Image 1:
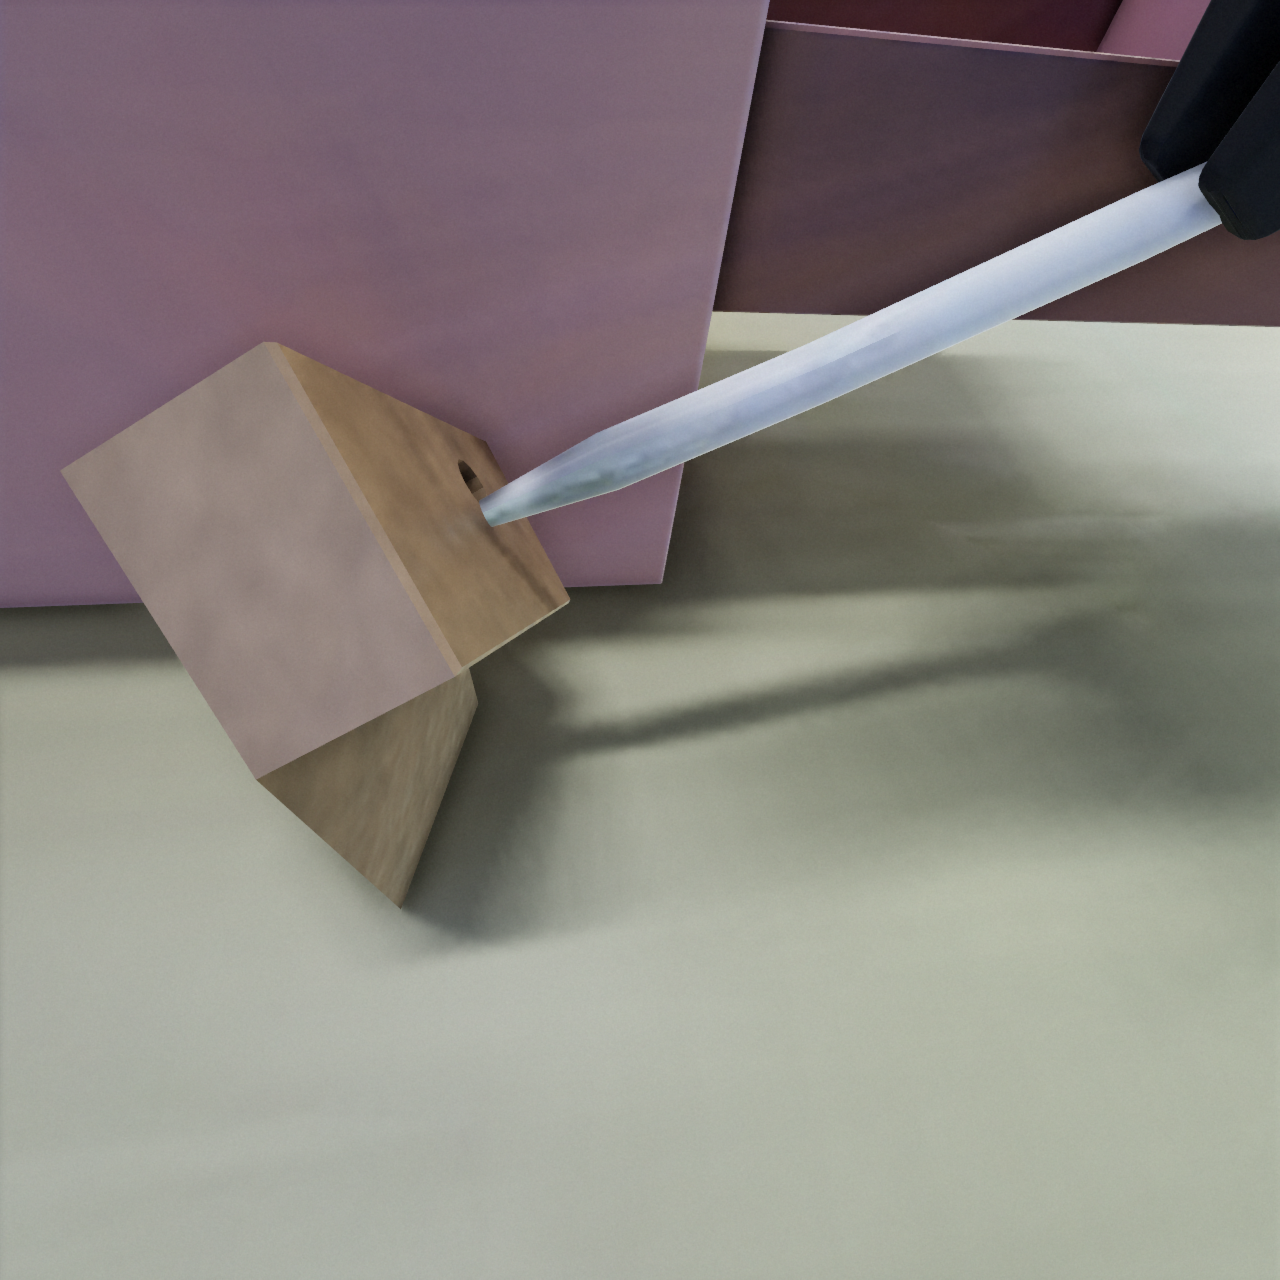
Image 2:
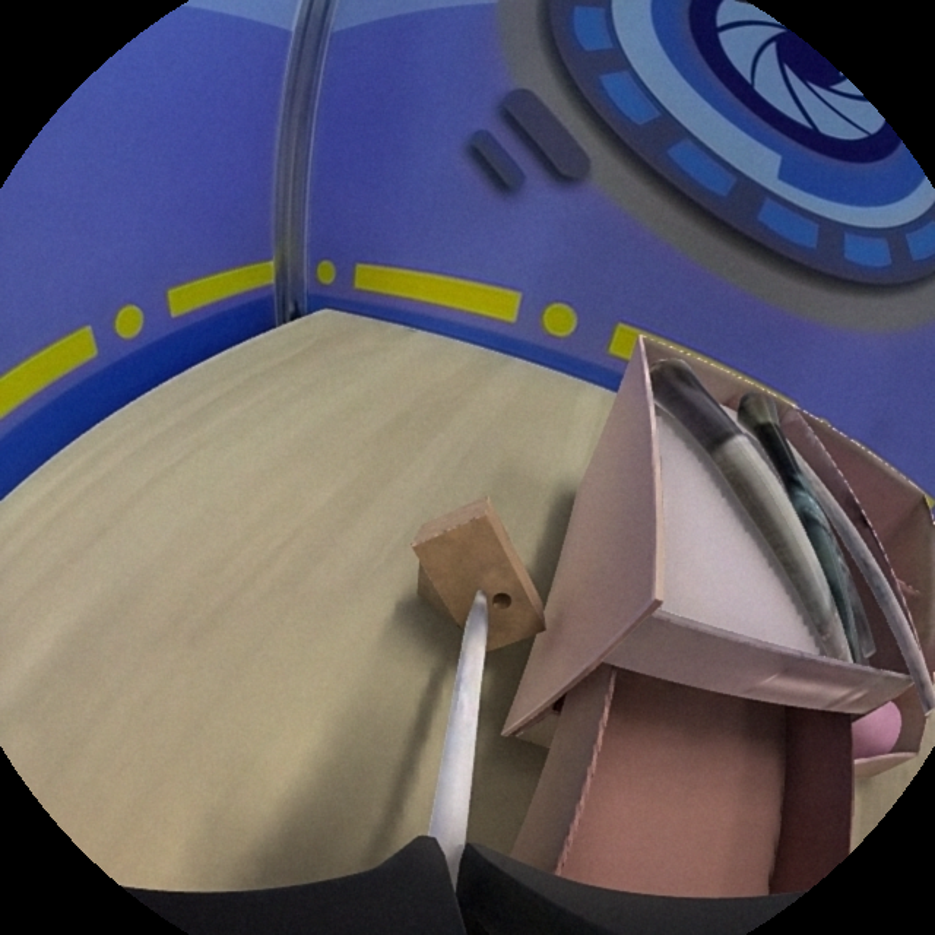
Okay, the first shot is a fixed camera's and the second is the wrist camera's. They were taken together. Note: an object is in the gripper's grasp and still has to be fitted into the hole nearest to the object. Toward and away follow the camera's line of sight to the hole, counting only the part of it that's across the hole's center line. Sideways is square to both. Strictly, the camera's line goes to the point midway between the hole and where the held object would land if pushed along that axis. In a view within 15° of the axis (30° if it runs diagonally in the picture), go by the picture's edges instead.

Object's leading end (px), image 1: (485, 514)
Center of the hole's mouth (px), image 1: (474, 485)
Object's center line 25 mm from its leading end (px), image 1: (688, 424)
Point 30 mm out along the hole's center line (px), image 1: (695, 360)
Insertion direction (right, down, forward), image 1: [-0.89, 0.45, 0.13]
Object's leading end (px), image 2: (481, 593)
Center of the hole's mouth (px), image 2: (501, 601)
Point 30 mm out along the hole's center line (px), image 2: (500, 659)
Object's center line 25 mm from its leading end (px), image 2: (474, 648)
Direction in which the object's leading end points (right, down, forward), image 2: [0.11, -0.33, 0.94]
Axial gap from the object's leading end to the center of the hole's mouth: 1.1 mm
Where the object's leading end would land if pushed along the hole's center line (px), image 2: (481, 592)
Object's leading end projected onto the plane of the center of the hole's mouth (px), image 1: (477, 518)
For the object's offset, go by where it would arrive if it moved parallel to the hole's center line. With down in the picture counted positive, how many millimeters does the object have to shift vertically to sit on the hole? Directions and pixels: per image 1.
-3.4 mm
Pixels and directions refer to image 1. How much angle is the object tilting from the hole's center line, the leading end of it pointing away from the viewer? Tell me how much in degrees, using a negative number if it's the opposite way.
-5
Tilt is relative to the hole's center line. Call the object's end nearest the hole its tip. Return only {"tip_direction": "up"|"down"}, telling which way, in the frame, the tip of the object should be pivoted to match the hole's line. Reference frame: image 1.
{"tip_direction": "down"}
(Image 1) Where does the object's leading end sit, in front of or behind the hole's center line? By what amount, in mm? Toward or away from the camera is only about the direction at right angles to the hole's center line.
In front, 6.9 mm
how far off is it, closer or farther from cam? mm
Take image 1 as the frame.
closer, 6.9 mm
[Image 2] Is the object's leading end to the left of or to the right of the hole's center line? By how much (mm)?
Left, 7.0 mm
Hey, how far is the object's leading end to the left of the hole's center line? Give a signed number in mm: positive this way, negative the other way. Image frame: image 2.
7.0
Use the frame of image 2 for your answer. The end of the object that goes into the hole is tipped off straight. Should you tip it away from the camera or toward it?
away
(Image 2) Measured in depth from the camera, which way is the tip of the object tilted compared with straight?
Toward the camera
